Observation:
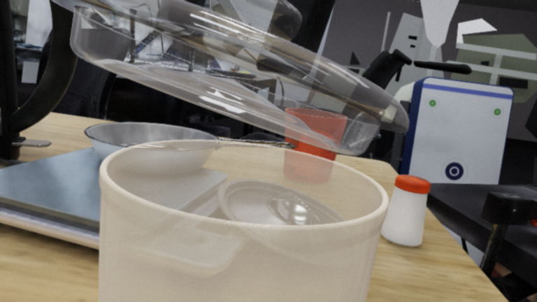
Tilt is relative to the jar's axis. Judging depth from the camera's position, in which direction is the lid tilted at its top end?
Away from the camera's position
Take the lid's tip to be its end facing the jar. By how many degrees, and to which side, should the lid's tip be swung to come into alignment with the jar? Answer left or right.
13 degrees, right
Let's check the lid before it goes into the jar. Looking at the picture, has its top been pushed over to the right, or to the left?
Right
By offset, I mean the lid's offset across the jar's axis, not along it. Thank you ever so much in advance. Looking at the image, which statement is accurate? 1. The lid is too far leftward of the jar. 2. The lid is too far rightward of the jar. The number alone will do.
1
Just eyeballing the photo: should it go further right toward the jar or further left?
It should go further right.
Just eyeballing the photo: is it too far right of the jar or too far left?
It's too far left.
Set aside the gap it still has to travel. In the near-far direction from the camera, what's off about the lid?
It's too near the camera.
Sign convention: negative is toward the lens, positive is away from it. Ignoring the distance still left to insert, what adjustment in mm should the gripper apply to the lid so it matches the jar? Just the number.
16.1
